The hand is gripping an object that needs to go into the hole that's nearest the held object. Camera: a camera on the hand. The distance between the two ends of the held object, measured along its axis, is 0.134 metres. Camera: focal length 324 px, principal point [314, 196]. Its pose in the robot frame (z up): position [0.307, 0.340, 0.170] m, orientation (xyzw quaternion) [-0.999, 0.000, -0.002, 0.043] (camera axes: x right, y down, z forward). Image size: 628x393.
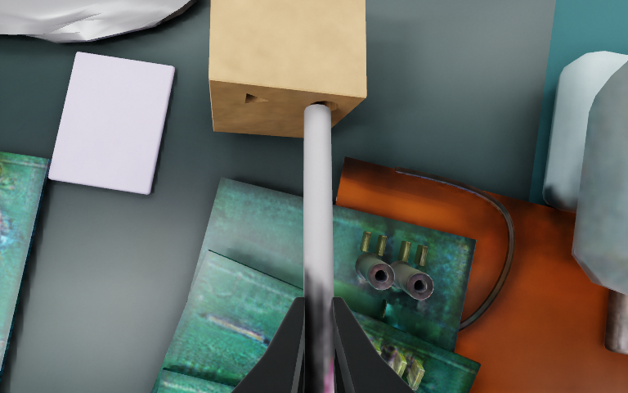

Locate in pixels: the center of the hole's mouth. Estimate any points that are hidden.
[323, 106]
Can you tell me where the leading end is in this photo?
[317, 109]
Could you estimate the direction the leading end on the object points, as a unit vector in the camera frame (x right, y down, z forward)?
[0.00, -0.97, 0.23]
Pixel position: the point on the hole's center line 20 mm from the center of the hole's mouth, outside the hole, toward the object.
[323, 158]
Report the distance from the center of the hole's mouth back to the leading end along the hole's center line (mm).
2 mm
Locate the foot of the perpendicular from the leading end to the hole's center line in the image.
[323, 111]
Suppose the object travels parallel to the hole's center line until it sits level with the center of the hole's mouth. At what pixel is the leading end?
[317, 104]
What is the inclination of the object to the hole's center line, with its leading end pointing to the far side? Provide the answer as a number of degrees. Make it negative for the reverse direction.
+8.6
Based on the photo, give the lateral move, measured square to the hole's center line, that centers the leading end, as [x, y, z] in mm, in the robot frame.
[2.5, 0.0, -1.8]
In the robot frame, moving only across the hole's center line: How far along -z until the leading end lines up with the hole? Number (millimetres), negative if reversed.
+2
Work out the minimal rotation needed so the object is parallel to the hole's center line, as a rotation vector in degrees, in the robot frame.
[9, 0, 0]
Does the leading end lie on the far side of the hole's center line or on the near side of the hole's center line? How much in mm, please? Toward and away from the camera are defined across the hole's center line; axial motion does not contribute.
Near side, 2 mm
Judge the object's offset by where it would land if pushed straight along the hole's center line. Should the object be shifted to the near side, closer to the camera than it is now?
No
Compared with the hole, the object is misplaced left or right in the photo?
Left
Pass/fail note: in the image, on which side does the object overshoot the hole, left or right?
Left
